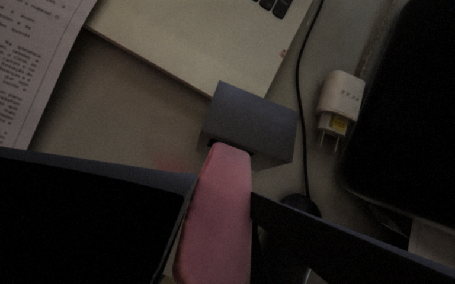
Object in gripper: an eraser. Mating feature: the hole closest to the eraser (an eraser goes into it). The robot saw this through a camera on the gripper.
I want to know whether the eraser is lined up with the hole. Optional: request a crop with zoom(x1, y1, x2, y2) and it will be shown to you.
zoom(110, 44, 350, 284)
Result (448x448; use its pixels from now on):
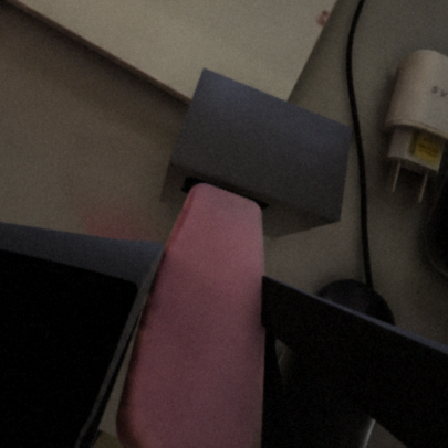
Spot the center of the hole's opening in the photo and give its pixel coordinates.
(222, 197)
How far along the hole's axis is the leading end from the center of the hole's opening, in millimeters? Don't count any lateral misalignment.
4.8 mm
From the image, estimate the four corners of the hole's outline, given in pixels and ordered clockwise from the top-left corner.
(187, 175), (272, 204), (252, 215), (179, 190)
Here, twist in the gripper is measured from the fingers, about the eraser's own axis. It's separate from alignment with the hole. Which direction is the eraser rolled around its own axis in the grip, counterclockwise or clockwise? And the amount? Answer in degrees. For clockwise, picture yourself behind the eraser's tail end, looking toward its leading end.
1 degree clockwise
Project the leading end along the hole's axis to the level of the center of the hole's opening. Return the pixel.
(224, 190)
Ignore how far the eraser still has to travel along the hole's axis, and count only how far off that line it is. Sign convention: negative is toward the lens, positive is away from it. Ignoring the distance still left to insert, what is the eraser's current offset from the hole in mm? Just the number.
-7.3
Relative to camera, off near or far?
Near
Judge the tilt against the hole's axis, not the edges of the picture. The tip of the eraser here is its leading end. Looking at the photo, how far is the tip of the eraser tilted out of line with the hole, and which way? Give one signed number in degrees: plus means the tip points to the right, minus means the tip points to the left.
-5°
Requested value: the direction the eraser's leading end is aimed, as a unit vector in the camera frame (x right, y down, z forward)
[0.13, -0.69, 0.71]
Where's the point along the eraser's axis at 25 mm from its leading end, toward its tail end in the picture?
(208, 276)
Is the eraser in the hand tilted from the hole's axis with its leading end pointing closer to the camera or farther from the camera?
farther
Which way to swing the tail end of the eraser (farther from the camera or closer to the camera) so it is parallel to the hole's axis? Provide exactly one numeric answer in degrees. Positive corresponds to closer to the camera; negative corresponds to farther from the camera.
-25
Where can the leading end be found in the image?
(220, 204)
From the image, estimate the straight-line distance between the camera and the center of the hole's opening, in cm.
10.3 cm
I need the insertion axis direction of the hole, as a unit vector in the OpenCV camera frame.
[0.26, -0.90, 0.34]
